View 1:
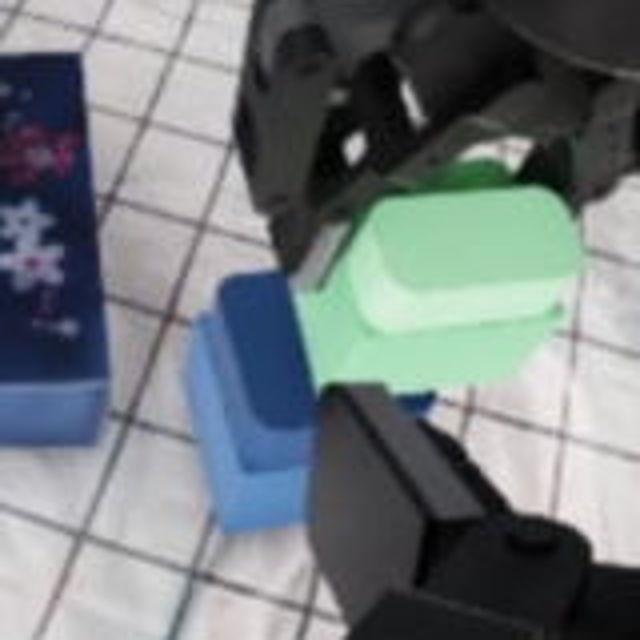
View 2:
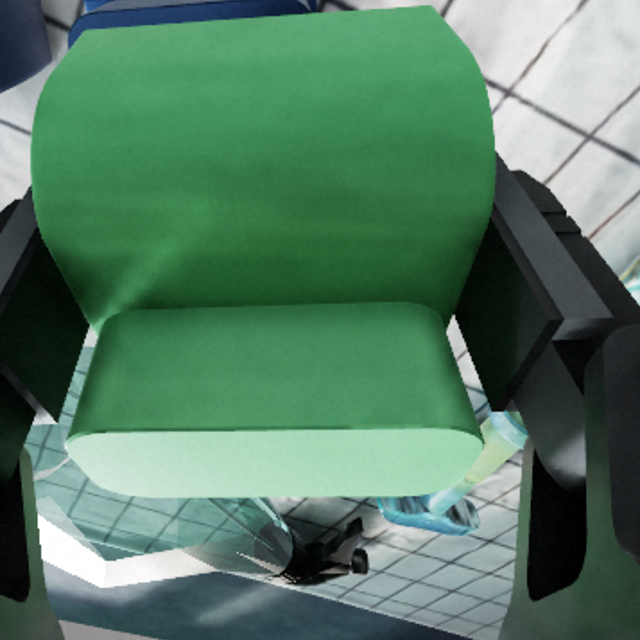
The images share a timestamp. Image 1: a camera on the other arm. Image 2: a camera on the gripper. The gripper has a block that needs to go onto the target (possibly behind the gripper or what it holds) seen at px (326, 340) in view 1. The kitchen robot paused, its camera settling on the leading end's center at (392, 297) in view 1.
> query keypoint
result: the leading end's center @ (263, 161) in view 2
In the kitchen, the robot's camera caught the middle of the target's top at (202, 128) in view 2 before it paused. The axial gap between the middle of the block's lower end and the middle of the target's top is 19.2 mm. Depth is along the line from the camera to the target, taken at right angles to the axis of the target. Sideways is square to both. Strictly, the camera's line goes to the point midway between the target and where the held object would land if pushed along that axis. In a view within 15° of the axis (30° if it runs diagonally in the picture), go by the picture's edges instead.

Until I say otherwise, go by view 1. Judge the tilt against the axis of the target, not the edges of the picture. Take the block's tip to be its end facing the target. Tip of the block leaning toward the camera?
No
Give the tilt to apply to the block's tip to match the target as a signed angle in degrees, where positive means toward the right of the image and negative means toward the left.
+7°
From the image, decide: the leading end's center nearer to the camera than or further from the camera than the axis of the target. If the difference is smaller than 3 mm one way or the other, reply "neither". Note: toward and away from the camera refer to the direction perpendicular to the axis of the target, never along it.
Further
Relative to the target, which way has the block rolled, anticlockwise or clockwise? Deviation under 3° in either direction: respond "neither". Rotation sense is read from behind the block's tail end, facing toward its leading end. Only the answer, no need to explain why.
neither
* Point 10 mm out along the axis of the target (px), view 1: (333, 320)
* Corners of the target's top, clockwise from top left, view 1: (209, 274), (384, 255), (446, 409), (256, 437)
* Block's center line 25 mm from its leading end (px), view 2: (264, 242)
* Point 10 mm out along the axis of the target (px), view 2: (196, 144)
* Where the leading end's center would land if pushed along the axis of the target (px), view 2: (265, 128)
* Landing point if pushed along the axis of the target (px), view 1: (376, 336)
